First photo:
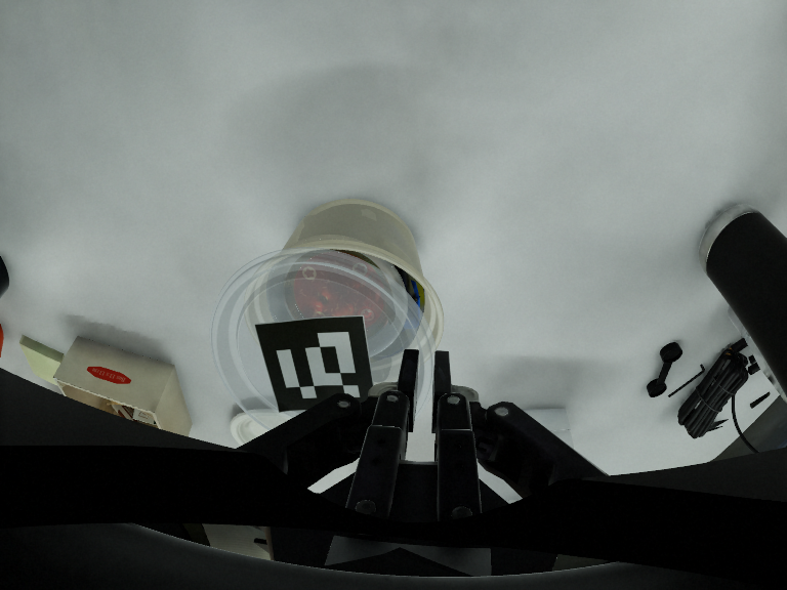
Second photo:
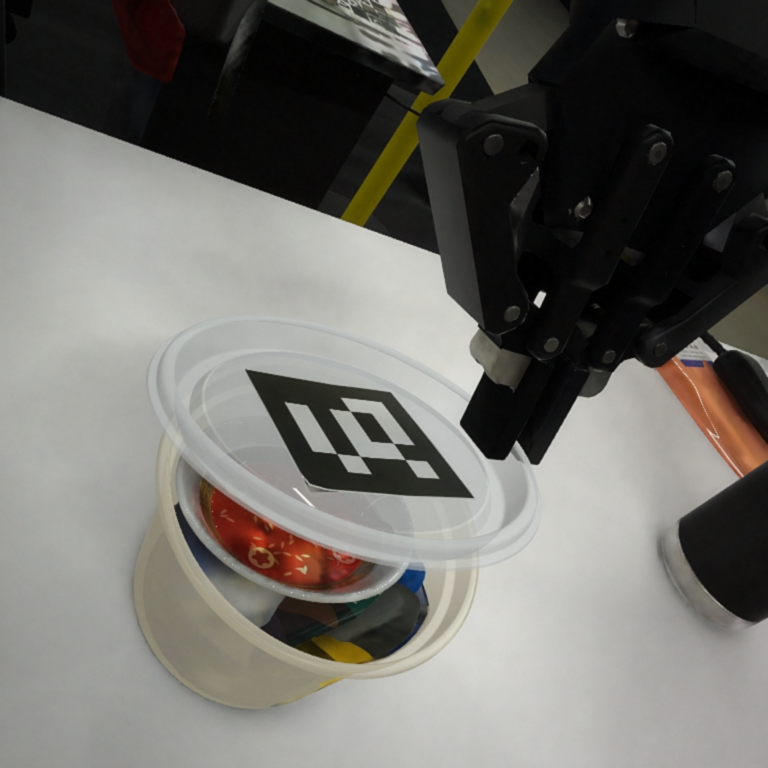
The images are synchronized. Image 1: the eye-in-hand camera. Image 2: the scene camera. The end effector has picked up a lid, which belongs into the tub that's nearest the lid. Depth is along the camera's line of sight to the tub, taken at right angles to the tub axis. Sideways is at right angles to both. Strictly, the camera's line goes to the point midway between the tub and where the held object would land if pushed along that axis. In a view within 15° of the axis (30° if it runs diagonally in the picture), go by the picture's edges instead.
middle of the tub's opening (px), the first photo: [341, 328]
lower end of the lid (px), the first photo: [319, 356]
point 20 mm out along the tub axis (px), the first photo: [337, 356]
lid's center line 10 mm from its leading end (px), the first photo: [314, 367]
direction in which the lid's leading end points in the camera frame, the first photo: [0.09, -0.39, 0.92]
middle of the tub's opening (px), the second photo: [336, 494]
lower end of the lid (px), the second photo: [347, 439]
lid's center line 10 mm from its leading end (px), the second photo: [359, 412]
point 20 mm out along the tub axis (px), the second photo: [367, 461]
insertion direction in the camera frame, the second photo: [-0.51, 0.61, 0.61]
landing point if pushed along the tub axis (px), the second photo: [311, 481]
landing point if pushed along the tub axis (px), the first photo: [326, 323]
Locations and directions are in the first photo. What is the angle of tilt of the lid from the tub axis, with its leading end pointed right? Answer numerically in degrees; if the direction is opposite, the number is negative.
8
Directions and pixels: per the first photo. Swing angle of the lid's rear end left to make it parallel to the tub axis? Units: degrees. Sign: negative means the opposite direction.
-8
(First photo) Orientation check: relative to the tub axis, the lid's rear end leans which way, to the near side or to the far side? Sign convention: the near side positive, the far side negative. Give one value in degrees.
18
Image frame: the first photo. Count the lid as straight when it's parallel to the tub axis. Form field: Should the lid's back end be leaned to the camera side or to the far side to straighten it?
The back end should be leaned 18° to the far side.
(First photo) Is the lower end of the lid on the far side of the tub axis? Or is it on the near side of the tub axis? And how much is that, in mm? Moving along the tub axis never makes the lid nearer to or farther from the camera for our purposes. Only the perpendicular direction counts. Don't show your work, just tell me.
near side, 1.8 mm
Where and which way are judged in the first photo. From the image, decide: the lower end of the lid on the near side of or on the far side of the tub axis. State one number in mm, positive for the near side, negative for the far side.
1.8
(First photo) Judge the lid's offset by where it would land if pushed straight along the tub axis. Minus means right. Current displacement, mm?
9.0 mm
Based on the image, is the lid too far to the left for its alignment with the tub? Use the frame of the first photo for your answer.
Yes
